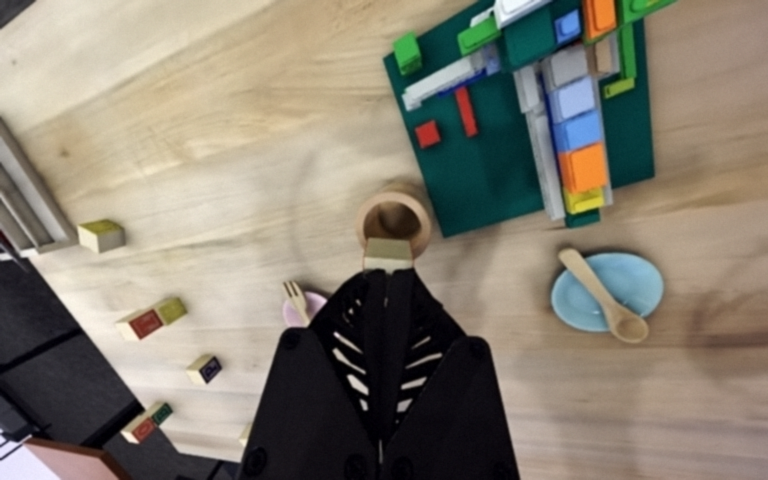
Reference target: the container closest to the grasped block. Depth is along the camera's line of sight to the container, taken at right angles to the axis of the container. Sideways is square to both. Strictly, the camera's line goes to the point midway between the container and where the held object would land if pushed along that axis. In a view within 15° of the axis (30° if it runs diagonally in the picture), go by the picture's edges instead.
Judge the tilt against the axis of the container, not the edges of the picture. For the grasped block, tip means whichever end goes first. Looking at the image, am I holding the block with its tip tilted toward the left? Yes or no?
Yes

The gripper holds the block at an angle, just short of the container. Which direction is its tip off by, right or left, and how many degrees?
Left, 11 degrees

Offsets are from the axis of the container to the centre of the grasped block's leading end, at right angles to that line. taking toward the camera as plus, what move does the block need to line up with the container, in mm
+14.9 mm

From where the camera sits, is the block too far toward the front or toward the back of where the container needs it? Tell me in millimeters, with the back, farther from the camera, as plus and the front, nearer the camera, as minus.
+14.9 mm

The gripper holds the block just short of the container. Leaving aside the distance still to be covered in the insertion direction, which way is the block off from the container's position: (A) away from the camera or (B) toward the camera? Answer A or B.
A

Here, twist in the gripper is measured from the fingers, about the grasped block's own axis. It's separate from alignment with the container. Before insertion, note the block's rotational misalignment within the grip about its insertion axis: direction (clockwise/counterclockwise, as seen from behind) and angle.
Clockwise, 2°

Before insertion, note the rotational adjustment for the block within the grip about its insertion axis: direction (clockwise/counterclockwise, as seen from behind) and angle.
Counterclockwise, 2°

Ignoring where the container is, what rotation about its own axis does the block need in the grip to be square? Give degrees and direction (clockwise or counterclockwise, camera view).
2° counterclockwise
